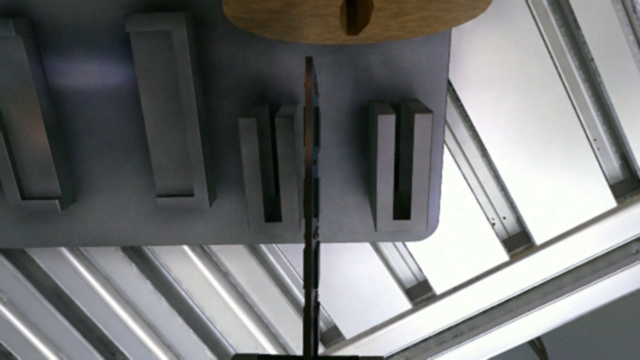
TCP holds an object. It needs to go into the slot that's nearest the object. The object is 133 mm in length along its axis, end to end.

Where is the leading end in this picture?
(313, 74)
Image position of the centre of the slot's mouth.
(355, 16)
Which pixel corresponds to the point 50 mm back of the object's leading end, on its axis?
(311, 297)
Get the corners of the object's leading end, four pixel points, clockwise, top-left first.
(305, 56), (312, 56), (318, 87), (313, 87)
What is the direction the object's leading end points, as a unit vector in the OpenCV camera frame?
[0.01, -1.00, -0.03]
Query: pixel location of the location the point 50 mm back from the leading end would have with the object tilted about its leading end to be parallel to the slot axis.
(317, 292)
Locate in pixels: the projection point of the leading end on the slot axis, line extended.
(356, 69)
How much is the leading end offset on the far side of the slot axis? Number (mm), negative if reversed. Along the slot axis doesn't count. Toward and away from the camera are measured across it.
5.5
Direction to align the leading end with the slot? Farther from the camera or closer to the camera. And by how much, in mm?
closer, 5.5 mm
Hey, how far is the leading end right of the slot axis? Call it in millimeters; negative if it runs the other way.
-9.2
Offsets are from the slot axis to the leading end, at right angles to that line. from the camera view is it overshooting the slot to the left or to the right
to the left
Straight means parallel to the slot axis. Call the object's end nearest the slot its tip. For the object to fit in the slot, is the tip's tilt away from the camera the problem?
Yes
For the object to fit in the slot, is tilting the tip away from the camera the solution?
No
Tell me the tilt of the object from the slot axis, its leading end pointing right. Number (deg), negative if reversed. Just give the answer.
1
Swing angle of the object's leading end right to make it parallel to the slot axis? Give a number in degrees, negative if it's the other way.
-1
